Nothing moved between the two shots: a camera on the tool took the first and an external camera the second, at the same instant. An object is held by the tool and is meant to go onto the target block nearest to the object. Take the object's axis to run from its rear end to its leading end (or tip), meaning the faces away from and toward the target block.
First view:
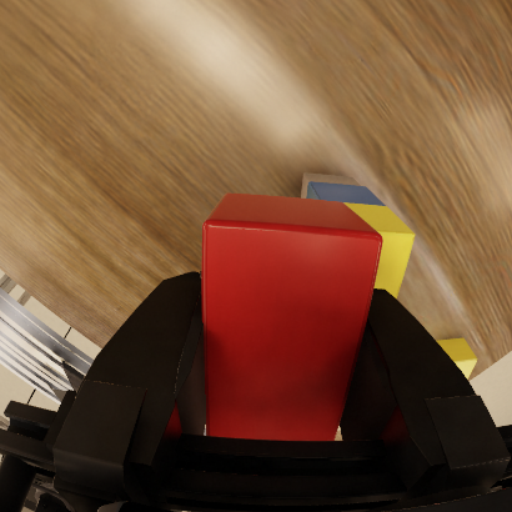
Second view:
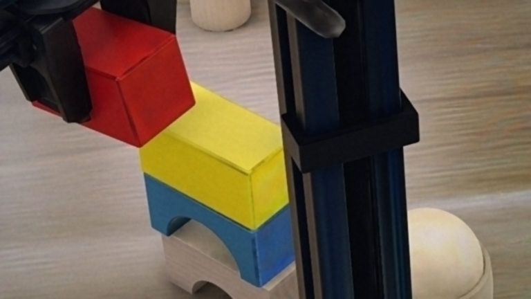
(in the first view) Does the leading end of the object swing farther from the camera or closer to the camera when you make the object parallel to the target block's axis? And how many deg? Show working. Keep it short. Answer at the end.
Leading end at [275, 307]
30 mm back along its center line: [279, 375]
If it were straight, that would be at [284, 391]
The difference has a component of 15.8 px closer to the camera
At about 3.25 px/mm, that's 15.8 / 3.25 = 4.9 mm
Its rear end leans asin(4.9 / 30) = 9° that way, so its leading end points farther from the camera
So: 9 degrees closer
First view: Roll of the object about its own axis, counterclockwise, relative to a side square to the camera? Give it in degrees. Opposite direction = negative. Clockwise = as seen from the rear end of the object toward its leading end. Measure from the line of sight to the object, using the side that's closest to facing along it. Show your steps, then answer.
Across its leading end, its midline runs from [219, 303] to [329, 310]
Square to the camera, that would run from [220, 310] to [330, 303]
So it's rolled about 8° clockwise
So: -8
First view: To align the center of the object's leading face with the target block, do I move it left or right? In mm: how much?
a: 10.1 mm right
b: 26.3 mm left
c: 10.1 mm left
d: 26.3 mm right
d
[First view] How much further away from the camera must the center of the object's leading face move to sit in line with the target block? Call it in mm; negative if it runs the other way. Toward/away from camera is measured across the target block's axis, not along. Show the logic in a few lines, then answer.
The first view: leading end at [275, 307], target block at [361, 305]
The second view: leading end at [113, 105], target block at [215, 123]
Let g be the gap along the axis, d the offset away from the first view's camera, and s the offset to the right in the first view
s ≈ -26.3 mm
In the first view it looks -9.1 mm out along the axis: 0.65 g + 0.75 d + 0.12 s = -9.1
In the second view it looks 11.1 mm out along the axis: 0.79 g - 0.25 d + 0.56 s = 11.1
Solving: g = 23.7 mm, d = -28.5 mm
So: 28.5
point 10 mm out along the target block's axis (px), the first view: [368, 321]
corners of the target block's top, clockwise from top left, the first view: [336, 227], [417, 234], [377, 361], [311, 363]
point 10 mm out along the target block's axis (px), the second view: [213, 103]
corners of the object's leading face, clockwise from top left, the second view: [31, 106], [89, 63], [199, 103], [139, 150]
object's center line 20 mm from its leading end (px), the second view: [99, 60]
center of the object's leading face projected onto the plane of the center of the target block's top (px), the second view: [121, 155]
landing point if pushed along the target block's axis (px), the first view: [270, 264]
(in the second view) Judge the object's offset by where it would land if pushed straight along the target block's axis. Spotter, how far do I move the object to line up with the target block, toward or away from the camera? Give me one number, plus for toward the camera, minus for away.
-11.2 mm
